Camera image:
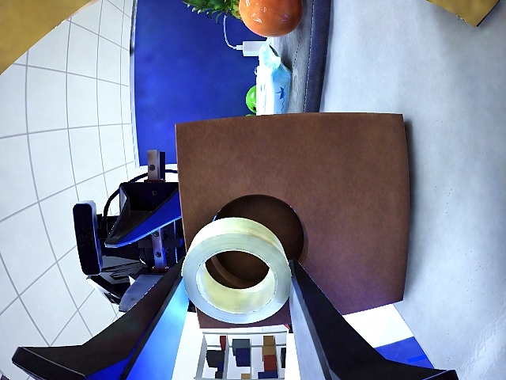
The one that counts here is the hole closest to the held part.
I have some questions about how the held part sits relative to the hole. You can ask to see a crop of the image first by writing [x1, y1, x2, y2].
[110, 120, 330, 340]
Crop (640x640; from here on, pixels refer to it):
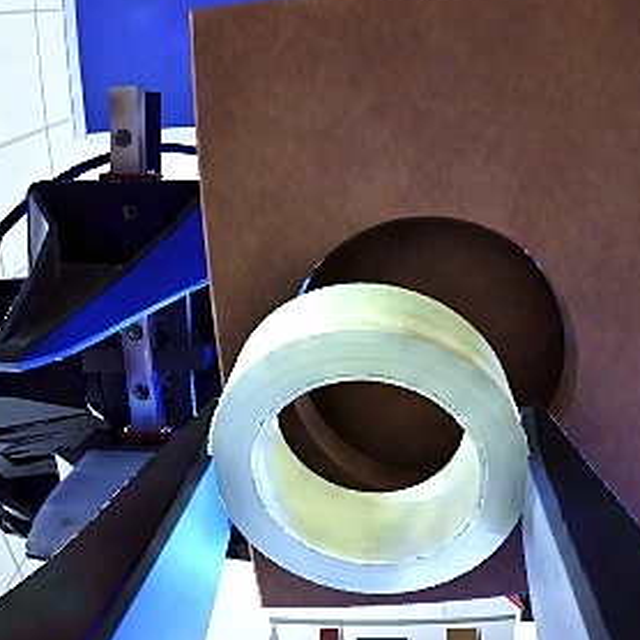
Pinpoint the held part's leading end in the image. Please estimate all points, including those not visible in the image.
(370, 415)
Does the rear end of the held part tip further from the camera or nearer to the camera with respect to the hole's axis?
further
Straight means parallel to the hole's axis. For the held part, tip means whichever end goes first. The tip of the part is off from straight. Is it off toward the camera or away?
toward
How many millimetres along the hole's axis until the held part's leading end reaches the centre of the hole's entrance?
4.4 mm
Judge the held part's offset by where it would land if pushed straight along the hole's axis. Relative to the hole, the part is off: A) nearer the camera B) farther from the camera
B
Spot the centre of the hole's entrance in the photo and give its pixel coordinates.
(432, 365)
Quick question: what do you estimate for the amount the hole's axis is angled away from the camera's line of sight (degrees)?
16
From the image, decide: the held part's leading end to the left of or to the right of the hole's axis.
left
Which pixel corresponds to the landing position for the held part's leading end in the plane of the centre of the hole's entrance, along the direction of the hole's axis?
(372, 406)
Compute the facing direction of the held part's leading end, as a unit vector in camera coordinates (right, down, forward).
[-0.02, -0.23, 0.97]
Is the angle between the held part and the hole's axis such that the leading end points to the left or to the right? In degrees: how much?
1 degree left
